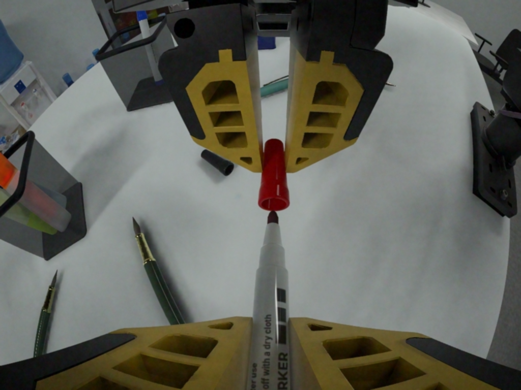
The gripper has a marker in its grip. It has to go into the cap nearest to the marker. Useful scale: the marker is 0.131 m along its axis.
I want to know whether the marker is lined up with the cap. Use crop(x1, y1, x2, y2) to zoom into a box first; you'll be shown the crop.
crop(220, 160, 320, 260)
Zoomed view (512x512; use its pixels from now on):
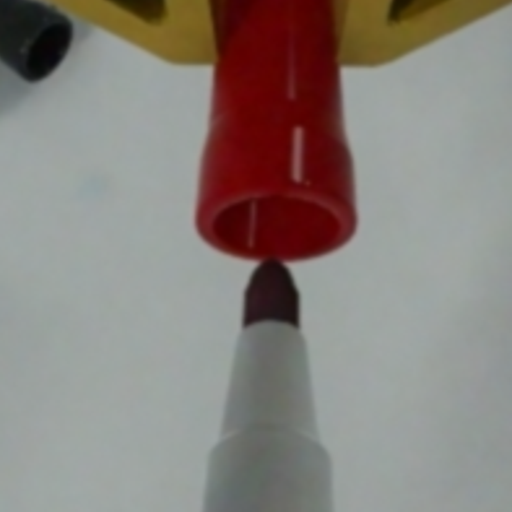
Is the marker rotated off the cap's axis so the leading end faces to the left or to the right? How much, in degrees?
0°
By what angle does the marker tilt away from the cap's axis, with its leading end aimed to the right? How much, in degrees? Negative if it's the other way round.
0
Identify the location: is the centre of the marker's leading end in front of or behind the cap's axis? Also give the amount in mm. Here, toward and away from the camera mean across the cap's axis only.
0.5 mm in front
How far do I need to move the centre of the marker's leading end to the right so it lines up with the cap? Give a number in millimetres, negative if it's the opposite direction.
0.3
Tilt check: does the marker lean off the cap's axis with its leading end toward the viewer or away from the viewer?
away
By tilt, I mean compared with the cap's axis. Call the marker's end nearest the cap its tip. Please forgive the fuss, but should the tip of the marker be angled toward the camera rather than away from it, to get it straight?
Yes
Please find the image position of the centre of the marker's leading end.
(271, 261)
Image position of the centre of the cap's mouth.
(276, 228)
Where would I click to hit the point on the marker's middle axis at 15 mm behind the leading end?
(269, 409)
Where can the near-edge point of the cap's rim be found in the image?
(276, 197)
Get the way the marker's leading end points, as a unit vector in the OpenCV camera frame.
[0.05, -0.69, 0.72]
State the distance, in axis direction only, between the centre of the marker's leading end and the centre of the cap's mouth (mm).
3.4
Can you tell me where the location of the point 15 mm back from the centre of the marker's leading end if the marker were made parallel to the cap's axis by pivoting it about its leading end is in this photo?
(268, 434)
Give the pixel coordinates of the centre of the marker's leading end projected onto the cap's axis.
(275, 264)
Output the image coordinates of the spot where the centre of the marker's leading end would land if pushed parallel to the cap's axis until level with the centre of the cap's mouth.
(272, 225)
